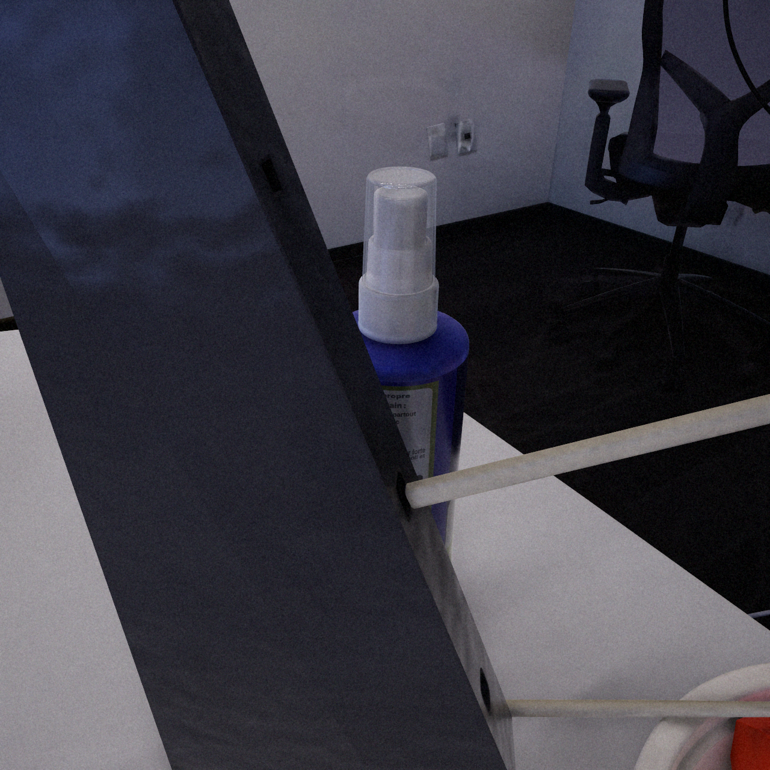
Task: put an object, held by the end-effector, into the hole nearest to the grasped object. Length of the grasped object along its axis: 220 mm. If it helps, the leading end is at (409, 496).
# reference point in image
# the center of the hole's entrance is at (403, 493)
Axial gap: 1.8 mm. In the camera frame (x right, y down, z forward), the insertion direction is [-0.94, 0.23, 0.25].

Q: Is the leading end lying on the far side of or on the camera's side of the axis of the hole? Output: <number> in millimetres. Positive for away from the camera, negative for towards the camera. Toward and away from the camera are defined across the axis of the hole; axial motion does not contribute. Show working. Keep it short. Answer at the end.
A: Leading end at (409, 496), hole at (403, 493)
Gap along the axis ≈ 1.8 mm
Pushed straight in, it lands at (401, 498)
Its miss has a component of 3.2 px towards the camera
Scale that way ≈ 1.18 px/mm
Offset = 3.2 / 1.18 = 2.7 mm
So: -2.7
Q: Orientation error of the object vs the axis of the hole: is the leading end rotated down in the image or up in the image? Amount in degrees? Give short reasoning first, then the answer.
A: Leading end at (409, 496)
50 mm back along its center line: (647, 438)
If it were straight, that would be at (649, 449)
The difference has a component of 10.6 px up in the image
At about 5.17 px/mm, that's 10.6 / 5.17 = 2.1 mm
Its tail end leans asin(2.1 / 50) = 2° that way, so its leading end points down in the image
So: Down, 2°
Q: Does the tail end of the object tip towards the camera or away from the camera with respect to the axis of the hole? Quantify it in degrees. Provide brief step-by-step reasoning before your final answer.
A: If it were straight, the object would be seen about 76° from end-on
It's seen about 73° from end-on
Its tail end leans 76 - 73 = 3° towards the camera, so its leading end points away from the camera
So: Towards, 3°
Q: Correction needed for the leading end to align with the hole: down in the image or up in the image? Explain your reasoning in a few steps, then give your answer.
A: Leading end at (409, 496), hole at (403, 493)
Gap along the axis ≈ 1.8 mm
Pushed straight in, it lands at (401, 498)
Its miss has a component of 3.6 px down in the image
Scale that way ≈ 4.62 px/mm
Offset = 3.6 / 4.62 = 0.8 mm
So: Up
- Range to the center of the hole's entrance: 14.4 cm
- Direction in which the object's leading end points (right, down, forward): [-0.92, 0.27, 0.28]
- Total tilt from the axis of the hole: 3°
